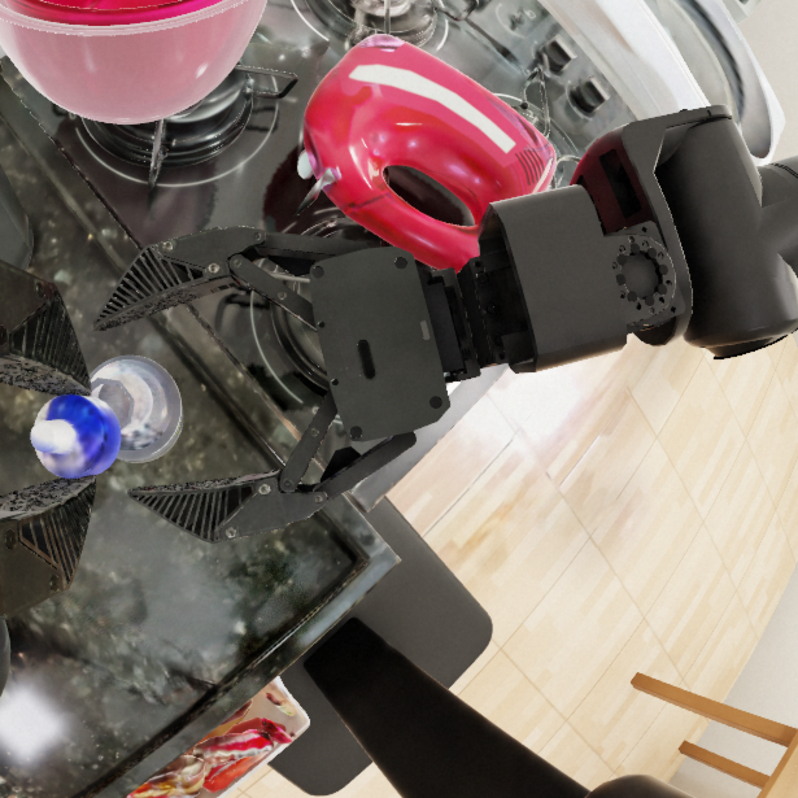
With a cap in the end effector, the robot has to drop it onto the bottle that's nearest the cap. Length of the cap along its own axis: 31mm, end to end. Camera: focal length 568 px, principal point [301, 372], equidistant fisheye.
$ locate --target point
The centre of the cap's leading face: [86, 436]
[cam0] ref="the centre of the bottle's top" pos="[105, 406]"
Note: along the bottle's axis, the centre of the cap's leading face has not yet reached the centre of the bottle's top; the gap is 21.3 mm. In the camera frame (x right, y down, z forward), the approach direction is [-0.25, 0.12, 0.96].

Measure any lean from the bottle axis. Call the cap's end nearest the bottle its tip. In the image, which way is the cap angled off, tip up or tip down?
Tip up
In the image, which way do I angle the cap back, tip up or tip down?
Tip down
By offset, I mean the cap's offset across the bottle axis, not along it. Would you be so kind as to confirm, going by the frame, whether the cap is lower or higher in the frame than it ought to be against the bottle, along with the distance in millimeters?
Lower, 12.4 mm
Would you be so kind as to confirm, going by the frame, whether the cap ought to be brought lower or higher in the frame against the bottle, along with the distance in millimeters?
Higher, 12.4 mm
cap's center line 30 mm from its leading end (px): [43, 436]
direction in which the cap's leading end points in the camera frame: [0.12, 0.09, 0.99]
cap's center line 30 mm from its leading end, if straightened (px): [75, 435]
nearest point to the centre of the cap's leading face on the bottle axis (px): [100, 403]
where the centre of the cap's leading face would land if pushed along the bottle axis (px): [92, 436]
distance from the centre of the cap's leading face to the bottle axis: 13.4 mm
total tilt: 22 deg
